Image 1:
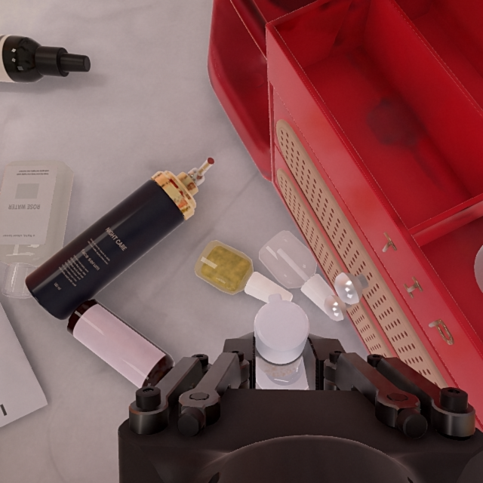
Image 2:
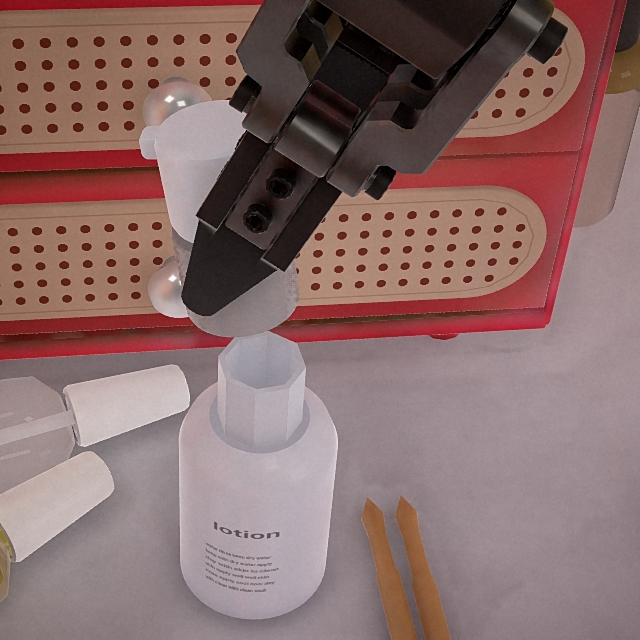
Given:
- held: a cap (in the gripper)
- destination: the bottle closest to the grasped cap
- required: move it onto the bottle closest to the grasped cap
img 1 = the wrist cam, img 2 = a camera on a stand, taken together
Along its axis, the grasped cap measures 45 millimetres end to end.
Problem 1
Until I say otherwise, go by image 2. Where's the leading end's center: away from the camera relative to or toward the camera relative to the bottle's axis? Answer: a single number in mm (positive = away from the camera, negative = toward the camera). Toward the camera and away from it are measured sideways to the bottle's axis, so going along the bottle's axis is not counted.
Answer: -2
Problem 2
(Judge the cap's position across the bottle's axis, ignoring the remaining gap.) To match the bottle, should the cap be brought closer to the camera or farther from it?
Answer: Farther
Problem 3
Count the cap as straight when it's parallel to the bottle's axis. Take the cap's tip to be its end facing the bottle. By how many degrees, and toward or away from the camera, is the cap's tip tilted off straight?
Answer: 6 degrees, toward the camera.
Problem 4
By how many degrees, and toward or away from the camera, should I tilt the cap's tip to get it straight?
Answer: 6 degrees, away from the camera.
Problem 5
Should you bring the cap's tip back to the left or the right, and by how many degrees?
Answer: The left, 10°
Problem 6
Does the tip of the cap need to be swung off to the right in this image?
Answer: No.
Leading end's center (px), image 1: (277, 352)
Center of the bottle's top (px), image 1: (283, 362)
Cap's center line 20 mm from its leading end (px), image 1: (279, 341)
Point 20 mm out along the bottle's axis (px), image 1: (284, 360)
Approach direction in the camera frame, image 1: [0.08, 0.31, 0.95]
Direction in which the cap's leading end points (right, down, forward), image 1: [0.03, 0.49, 0.87]
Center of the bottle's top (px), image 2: (262, 361)
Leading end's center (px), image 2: (243, 303)
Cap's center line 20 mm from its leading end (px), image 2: (230, 228)
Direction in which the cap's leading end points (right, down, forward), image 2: [0.11, 0.78, 0.62]
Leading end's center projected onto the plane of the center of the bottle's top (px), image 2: (241, 367)
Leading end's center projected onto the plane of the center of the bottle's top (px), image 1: (277, 355)
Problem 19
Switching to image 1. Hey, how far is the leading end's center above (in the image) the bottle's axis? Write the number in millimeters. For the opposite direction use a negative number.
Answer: 4
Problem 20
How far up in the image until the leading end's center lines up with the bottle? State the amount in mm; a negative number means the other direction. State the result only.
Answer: -4
